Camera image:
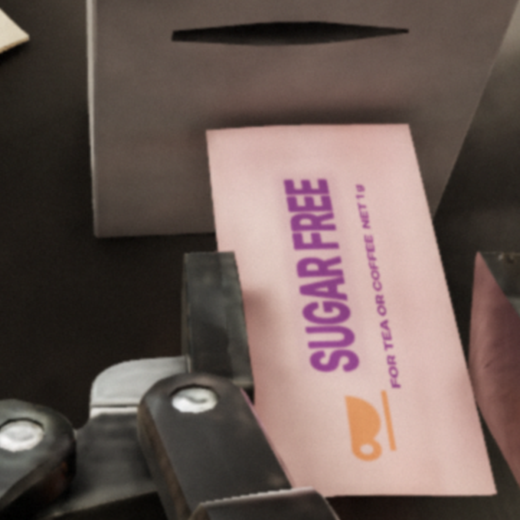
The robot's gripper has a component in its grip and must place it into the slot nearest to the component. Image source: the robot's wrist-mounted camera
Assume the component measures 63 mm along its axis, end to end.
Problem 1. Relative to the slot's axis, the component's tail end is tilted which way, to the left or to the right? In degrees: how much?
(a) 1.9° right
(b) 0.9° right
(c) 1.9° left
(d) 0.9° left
c
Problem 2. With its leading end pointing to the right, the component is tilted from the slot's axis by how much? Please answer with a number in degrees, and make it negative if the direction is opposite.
+1.9
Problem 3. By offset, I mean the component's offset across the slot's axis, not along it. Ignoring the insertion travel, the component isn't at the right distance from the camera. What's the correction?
Bring it closer to the camera.
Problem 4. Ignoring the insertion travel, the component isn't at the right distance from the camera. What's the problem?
It's too far from the camera.
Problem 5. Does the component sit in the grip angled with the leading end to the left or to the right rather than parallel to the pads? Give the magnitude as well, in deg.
Left, 2.3°
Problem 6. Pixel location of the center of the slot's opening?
(291, 33)
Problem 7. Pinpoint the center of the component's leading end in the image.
(307, 125)
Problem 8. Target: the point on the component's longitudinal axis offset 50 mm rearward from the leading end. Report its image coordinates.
(353, 410)
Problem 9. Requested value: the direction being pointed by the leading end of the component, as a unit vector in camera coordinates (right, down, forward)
[-0.04, -0.74, 0.67]
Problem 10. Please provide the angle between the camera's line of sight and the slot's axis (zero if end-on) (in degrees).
49.9°
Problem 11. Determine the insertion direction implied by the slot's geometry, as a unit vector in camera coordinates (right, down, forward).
[-0.07, -0.74, 0.67]
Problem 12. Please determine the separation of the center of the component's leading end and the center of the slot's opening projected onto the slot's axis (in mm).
2.1 mm
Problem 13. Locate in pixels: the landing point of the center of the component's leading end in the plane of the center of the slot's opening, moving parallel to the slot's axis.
(305, 115)
